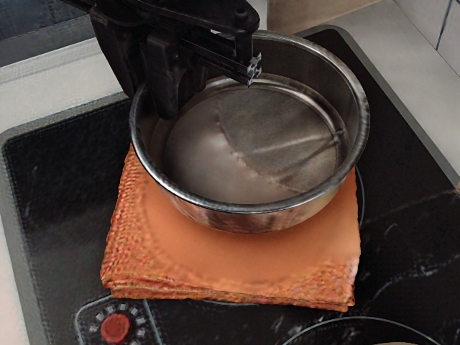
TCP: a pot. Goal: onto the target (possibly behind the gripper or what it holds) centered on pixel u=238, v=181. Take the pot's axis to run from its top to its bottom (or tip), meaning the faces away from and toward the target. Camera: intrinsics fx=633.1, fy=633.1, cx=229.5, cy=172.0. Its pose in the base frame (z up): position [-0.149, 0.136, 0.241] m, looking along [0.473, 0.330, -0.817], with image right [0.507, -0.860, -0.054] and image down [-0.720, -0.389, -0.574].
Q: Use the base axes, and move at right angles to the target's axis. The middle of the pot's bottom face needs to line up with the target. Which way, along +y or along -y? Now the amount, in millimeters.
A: -y, 2.4 mm

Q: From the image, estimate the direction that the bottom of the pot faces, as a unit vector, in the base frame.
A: [-0.01, 0.01, -1.00]

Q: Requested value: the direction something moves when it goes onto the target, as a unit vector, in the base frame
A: [0.00, 0.00, -1.00]

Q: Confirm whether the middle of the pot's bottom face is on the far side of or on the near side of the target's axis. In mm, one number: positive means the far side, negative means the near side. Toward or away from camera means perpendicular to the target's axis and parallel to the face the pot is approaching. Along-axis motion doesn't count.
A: +13.6

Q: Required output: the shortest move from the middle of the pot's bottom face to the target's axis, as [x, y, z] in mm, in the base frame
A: [-14.6, -2.4, 0.0]

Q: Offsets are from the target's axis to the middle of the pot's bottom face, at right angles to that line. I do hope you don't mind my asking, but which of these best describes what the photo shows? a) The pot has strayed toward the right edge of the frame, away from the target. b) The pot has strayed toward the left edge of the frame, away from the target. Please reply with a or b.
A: a

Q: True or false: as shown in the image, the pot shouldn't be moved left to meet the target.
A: False
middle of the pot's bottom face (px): [249, 153]
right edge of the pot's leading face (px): [343, 147]
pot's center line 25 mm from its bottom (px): [248, 117]
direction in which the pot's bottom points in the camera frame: [0.04, 0.58, 0.81]
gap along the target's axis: 2.4 mm
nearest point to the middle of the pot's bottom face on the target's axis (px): [237, 178]
